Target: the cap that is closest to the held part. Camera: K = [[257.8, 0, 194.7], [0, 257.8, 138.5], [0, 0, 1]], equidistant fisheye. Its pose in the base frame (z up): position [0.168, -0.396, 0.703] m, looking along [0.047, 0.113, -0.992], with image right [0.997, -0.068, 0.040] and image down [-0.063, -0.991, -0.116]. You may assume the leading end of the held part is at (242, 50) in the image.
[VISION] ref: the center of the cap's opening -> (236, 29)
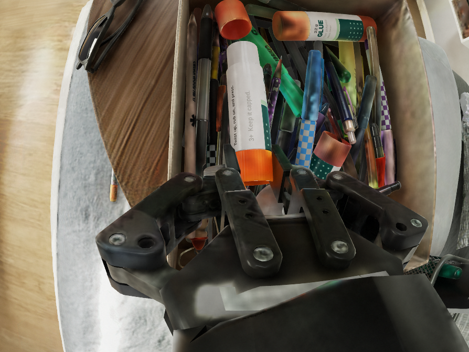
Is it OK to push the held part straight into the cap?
No. Swing the held part's tail end 9° right, pivoting on its leading end. Move the held part 0.8 mm right. Then slide it straight in.
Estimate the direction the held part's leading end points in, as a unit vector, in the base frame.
[0.07, 0.98, -0.18]
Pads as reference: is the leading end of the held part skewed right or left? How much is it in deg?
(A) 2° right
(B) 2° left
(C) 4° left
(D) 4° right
B
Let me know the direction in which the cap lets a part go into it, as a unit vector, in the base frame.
[-0.08, 0.97, -0.22]
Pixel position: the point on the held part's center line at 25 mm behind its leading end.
(245, 78)
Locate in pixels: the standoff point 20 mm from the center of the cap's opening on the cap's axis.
(242, 48)
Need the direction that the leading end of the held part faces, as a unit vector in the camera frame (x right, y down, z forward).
[-0.01, -0.96, 0.29]
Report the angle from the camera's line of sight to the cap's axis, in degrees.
49
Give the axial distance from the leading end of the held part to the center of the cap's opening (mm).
21.6
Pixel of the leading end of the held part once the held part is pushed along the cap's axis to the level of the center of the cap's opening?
(235, 29)
